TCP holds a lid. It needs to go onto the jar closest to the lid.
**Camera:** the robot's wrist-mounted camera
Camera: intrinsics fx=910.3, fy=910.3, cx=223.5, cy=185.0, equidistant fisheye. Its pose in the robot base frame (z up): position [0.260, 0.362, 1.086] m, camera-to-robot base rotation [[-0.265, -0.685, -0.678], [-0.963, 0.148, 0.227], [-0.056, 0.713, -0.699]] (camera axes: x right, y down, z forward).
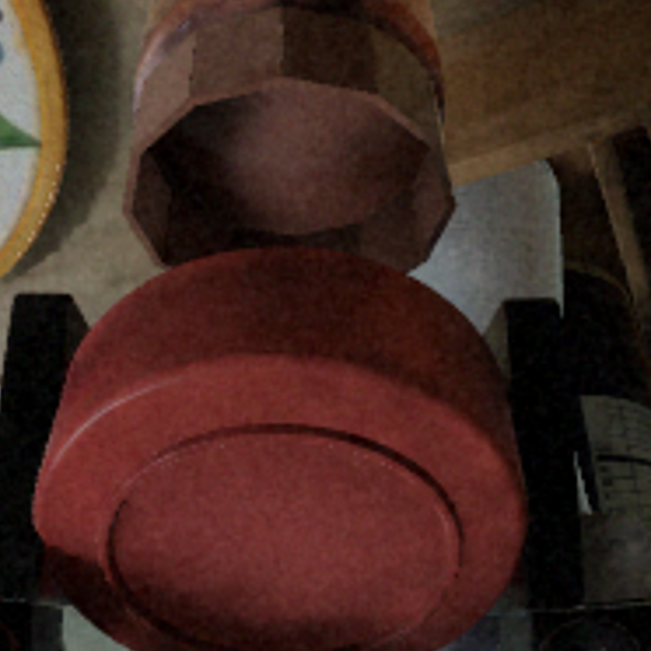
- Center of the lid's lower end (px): (284, 441)
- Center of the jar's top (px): (288, 209)
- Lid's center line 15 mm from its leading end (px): (281, 528)
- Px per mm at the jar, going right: 6.8
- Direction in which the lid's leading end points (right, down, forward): [0.08, -0.43, 0.90]
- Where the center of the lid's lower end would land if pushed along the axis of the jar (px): (288, 221)
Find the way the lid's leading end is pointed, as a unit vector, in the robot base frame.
[-0.33, 0.07, -0.94]
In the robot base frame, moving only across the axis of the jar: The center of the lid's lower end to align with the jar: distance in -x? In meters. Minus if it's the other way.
-0.0025
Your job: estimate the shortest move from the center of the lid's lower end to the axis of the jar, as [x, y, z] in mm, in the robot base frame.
[2.5, -0.6, 0.0]
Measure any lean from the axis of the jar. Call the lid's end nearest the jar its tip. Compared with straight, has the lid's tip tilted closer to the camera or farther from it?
Farther from the camera.
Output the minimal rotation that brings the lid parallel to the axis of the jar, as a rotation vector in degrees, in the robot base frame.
[-4, -20, 0]
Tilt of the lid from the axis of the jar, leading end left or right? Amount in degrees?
0.5° right
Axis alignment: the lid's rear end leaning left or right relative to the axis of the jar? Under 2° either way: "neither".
neither
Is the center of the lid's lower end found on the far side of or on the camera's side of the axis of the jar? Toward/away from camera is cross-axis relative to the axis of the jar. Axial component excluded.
Far side
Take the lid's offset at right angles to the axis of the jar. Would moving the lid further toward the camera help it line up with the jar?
Yes
